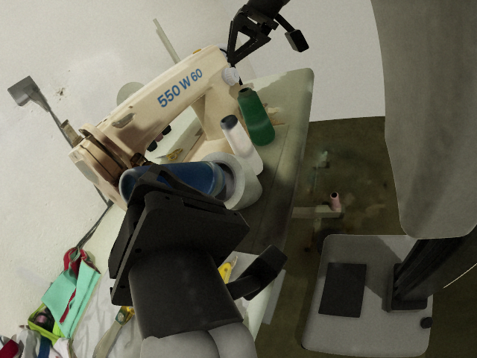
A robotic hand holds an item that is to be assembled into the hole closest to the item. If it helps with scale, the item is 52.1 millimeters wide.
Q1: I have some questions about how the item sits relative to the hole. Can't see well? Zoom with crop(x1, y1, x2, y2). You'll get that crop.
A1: crop(50, 70, 240, 260)
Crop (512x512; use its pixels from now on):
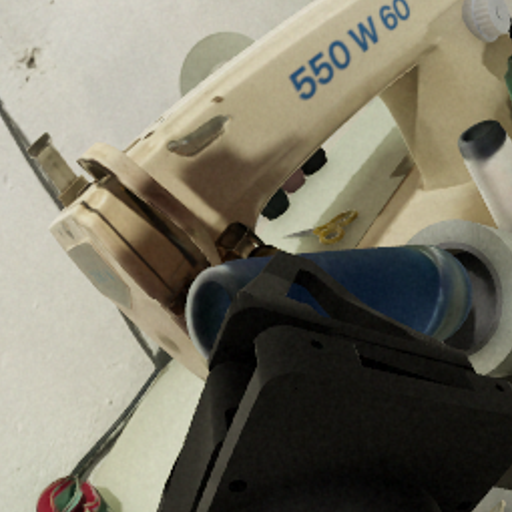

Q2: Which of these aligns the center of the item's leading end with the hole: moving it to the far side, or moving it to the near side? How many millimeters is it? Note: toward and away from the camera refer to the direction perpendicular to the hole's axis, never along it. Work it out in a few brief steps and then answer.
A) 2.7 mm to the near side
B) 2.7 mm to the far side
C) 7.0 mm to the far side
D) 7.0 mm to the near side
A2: Leading end at [434, 293], hole at [449, 300]
Gap along the axis ≈ 4.8 mm
Pushed straight in, it lands at [438, 293]
Its miss has a component of 11.0 px to the far side
Scale that way ≈ 1.57 px/mm
Offset = 11.0 / 1.57 = 7.0 mm
So: D

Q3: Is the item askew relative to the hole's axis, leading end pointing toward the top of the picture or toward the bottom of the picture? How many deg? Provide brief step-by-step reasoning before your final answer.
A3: Leading end at [434, 293]
50 mm back along its center line: [380, 299]
If it were straight, that would be at [376, 291]
The difference has a component of 7.6 px toward the bottom of the picture
At about 2.17 px/mm, that's 7.6 / 2.17 = 3.5 mm
Its tail end leans asin(3.5 / 50) = 4° that way, so its leading end points toward the top of the picture
So: Up, 4 degrees

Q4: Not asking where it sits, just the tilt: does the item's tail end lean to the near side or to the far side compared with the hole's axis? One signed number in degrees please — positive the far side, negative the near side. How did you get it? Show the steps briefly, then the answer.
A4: If it were straight, the item would be seen about 32° from end-on
It's seen about 30° from end-on
Its tail end leans 32 - 30 = 2° to the near side, so its leading end points to the far side
So: -2
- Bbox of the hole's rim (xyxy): [406, 248, 497, 353]
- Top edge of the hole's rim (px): [451, 247]
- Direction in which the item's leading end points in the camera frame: [0.37, -0.05, 0.93]
